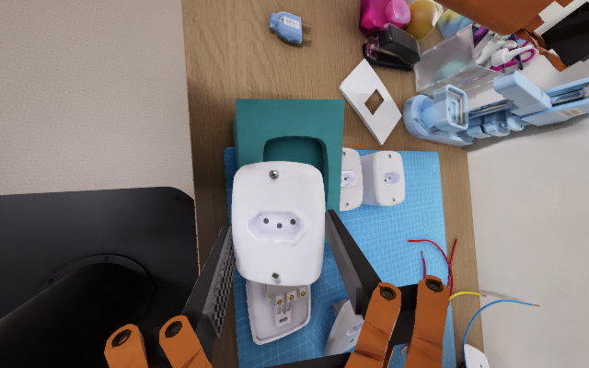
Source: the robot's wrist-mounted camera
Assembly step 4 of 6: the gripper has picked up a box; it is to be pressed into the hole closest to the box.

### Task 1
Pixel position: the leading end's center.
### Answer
(290, 211)

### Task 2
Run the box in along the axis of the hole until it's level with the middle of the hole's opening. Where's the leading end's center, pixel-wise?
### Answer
(289, 205)

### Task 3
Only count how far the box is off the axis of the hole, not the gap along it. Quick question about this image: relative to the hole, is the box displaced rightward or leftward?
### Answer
It's displaced leftward.

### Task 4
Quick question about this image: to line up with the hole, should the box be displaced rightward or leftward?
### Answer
It should be displaced rightward.

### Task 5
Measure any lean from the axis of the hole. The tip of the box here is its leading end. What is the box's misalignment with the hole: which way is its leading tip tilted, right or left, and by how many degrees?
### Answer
Right, 12 degrees

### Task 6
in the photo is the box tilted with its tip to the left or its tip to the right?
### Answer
right

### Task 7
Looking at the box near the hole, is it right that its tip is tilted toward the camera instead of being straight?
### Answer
No

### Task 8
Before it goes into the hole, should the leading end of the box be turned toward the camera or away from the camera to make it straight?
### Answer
toward

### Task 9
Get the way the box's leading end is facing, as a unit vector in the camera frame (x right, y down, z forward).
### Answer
[0.18, -0.07, 0.98]

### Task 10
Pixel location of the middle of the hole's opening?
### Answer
(294, 181)

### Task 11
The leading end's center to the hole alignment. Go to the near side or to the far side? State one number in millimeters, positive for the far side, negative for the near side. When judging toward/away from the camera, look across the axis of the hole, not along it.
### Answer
-21.8

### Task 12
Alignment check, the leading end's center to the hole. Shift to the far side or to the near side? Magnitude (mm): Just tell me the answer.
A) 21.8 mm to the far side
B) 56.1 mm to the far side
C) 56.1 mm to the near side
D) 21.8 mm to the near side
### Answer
D

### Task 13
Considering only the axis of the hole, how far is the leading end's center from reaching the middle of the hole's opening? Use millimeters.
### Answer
Hard to tell from nearly end-on: roughly 1 to 21 mm. A side view would settle it.
